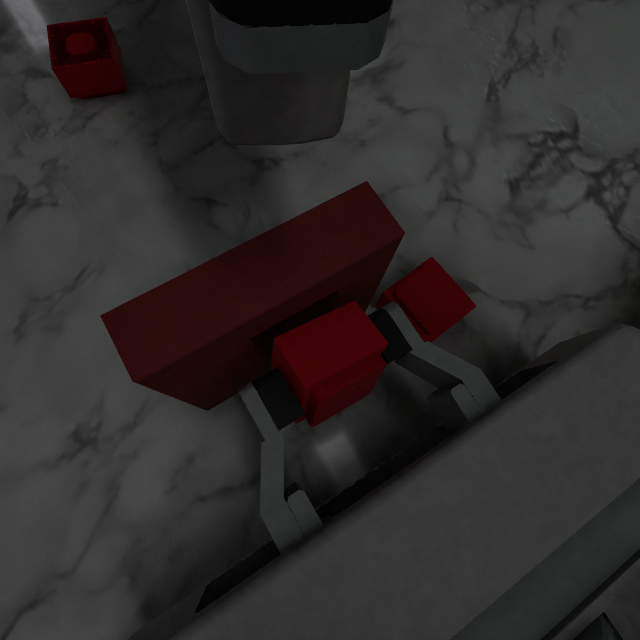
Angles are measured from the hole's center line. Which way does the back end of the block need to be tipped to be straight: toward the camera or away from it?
The back end needs to be tipped away from the camera.
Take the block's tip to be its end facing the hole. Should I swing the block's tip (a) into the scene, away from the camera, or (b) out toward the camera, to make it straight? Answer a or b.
b
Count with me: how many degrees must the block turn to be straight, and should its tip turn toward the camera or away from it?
11 degrees, toward the camera.
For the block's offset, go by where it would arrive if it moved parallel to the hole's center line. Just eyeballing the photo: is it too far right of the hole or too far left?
It's too far right.
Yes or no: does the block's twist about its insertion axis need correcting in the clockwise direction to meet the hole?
No
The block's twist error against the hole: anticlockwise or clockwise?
The twist error is clockwise.
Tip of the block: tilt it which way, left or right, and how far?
3° to the right
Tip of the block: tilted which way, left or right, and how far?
3° to the left
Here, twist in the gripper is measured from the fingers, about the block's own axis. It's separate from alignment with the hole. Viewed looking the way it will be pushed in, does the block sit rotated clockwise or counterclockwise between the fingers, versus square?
clockwise
